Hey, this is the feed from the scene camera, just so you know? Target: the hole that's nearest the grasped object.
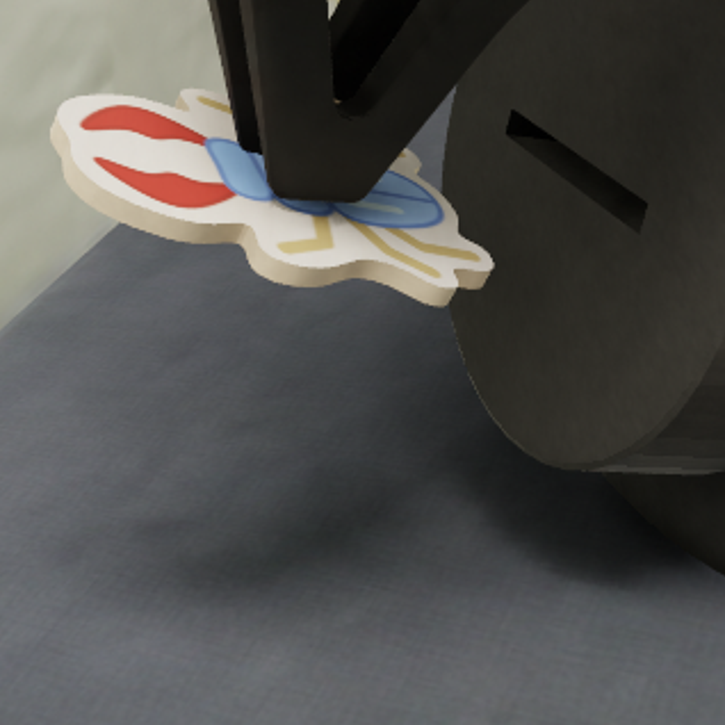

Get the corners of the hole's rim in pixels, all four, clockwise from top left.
(511, 108), (648, 203), (639, 234), (505, 134)
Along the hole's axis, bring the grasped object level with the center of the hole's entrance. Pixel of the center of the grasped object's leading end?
(580, 228)
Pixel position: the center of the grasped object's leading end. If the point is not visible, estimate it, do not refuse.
(448, 213)
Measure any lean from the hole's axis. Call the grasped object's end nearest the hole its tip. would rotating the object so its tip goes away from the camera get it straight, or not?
no
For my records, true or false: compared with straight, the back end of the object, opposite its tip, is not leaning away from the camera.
True
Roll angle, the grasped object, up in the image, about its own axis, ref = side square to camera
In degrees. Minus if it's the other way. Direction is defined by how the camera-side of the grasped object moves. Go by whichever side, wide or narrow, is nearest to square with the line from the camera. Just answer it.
-30
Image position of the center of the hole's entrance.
(569, 165)
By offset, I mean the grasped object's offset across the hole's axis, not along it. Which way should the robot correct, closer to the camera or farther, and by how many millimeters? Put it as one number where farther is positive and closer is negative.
+5.7 mm
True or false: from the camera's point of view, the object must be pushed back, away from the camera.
True
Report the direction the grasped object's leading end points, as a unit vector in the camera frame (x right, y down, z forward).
[0.85, 0.18, 0.49]
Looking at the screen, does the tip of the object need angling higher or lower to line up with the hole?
Higher
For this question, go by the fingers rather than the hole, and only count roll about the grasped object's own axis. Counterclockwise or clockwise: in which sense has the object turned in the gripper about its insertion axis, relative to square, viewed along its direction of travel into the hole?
Clockwise
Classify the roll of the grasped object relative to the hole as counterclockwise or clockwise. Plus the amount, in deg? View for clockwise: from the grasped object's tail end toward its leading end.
13 deg clockwise
